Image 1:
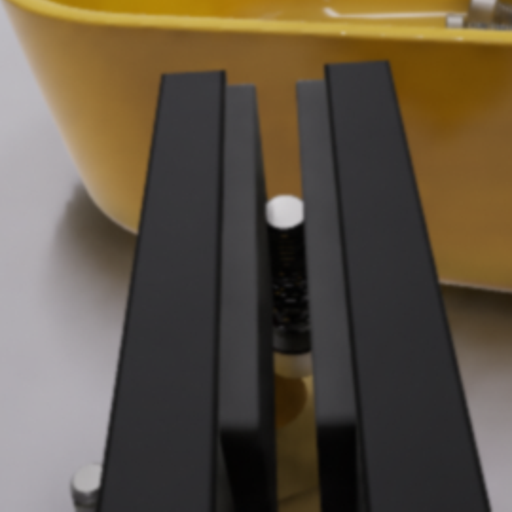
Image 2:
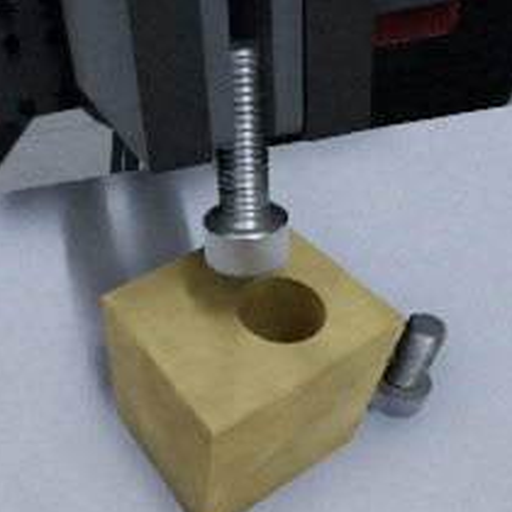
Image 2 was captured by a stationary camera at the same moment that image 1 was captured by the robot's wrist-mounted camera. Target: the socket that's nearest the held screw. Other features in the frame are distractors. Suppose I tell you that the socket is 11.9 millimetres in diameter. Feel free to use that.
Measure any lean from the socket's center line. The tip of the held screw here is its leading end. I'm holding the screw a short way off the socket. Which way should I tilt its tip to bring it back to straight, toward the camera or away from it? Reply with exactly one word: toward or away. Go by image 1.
toward

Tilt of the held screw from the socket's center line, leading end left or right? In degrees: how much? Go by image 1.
0°

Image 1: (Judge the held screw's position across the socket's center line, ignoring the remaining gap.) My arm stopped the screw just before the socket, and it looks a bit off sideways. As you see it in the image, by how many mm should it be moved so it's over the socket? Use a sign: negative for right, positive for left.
+5 mm

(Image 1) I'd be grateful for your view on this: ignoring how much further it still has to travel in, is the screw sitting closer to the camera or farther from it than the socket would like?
closer

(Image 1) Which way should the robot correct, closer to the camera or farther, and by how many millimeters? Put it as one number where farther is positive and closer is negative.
+2 mm
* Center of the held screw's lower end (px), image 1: (295,345)
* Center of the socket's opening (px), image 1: (263,396)
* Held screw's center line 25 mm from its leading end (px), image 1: (285,217)
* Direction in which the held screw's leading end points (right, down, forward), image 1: [0.07, 0.79, 0.61]
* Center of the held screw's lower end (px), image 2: (246,257)
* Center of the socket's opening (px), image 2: (280,308)
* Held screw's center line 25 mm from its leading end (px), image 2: (238,54)
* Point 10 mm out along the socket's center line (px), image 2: (290,257)
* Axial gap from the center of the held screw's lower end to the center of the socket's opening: 10 mm
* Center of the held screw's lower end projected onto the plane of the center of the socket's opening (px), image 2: (240,307)
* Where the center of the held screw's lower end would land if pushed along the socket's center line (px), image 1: (301,402)

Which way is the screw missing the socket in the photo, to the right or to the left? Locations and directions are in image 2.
It's missing it to the left.

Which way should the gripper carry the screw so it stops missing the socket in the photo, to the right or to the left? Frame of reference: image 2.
It should carry it to the right.
